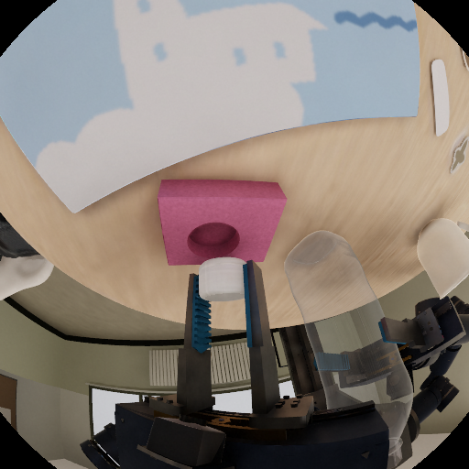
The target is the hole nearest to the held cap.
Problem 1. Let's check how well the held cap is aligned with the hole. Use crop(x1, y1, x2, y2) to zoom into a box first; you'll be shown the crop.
crop(150, 190, 290, 330)
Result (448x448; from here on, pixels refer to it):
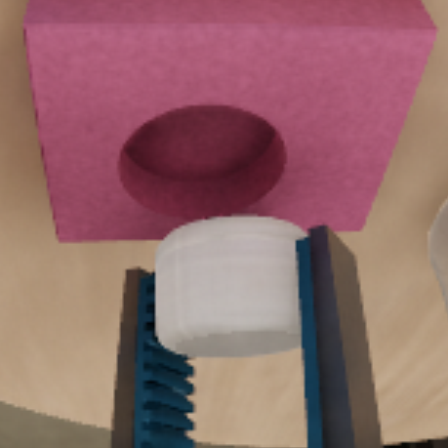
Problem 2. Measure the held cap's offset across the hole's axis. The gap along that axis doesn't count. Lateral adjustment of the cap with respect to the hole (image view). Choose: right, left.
Left
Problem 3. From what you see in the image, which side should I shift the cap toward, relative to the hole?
The left
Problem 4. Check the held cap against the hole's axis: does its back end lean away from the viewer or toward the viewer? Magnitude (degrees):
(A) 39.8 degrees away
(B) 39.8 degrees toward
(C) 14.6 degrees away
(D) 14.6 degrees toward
C
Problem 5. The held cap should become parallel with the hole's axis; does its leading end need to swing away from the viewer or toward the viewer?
away
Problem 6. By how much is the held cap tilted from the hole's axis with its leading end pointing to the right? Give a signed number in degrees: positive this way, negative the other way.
4.5
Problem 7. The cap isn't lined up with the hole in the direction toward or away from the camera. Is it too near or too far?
Too far
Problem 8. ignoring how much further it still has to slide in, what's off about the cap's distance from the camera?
it's too far
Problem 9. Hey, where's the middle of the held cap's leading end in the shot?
(234, 242)
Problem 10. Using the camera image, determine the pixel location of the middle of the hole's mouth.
(202, 167)
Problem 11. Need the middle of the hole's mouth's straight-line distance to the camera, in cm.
13.4 cm
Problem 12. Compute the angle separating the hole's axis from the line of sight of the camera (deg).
48.3 degrees
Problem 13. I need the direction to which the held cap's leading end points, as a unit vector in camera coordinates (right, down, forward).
[-0.07, -0.87, 0.48]
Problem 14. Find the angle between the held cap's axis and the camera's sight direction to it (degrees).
69.9 degrees
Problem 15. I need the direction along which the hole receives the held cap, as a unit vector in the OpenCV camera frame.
[-0.15, -0.72, 0.68]
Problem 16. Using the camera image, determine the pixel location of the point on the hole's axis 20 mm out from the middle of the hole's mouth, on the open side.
(212, 246)
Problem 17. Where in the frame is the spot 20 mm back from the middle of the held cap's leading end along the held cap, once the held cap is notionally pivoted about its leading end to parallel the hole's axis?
(247, 327)
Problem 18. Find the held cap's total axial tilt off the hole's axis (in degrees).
15.3 degrees
